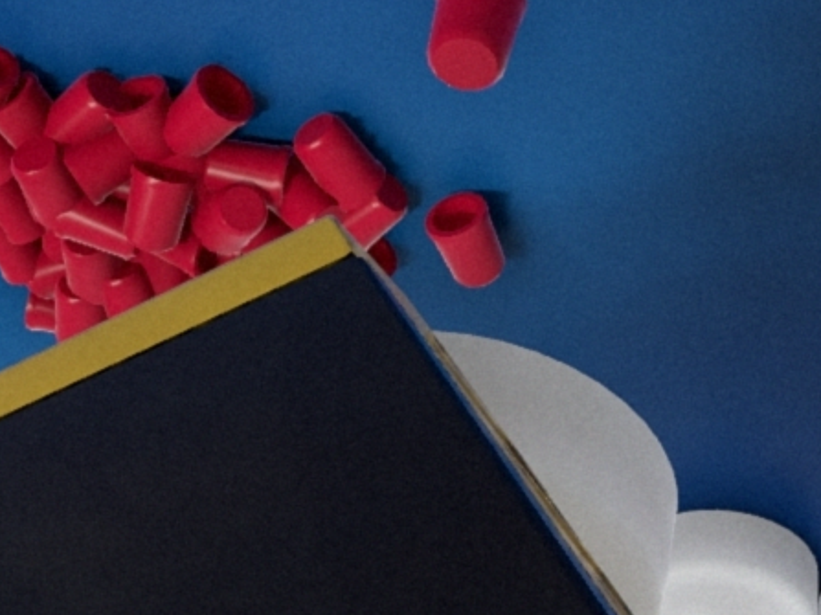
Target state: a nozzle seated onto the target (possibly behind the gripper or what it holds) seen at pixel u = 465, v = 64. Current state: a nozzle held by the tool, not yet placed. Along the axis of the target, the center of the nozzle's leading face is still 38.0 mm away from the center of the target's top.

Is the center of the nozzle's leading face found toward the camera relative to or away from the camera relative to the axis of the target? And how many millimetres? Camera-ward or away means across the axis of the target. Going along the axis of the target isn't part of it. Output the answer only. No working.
Away, 8.2 mm
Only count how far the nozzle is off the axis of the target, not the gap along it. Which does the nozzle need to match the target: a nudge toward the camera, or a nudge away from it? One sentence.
It needs a nudge toward the camera.
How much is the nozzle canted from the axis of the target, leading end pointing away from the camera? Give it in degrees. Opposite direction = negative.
-1
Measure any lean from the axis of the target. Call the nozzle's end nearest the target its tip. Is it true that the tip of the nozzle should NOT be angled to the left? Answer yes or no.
no
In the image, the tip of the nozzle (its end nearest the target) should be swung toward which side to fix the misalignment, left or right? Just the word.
left
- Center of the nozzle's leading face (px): (467, 474)
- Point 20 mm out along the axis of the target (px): (427, 217)
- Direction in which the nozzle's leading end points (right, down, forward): [0.19, -0.74, 0.65]
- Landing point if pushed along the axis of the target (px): (529, 151)
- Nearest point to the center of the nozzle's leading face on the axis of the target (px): (385, 386)
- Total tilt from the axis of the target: 3°
